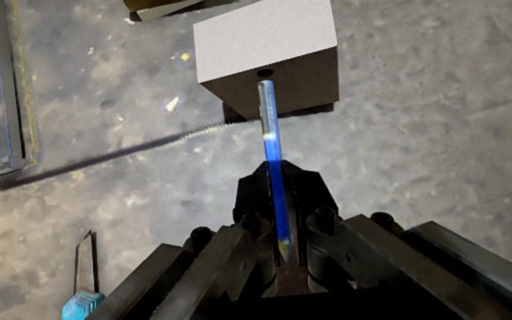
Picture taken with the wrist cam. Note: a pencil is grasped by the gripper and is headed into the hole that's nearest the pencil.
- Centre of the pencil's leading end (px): (264, 83)
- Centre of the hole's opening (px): (265, 73)
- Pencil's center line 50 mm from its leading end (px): (276, 180)
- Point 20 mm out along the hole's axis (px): (269, 109)
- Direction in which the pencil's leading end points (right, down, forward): [-0.12, -0.99, 0.00]
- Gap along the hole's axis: 7.0 mm
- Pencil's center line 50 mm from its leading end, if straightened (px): (276, 180)
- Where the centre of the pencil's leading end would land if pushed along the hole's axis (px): (263, 70)
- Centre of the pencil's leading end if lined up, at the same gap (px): (266, 85)

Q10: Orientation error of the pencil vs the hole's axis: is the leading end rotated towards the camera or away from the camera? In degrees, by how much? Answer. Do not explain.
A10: Towards, 9 degrees

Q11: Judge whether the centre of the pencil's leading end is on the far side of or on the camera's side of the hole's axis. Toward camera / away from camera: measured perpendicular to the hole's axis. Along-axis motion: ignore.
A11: Camera's side
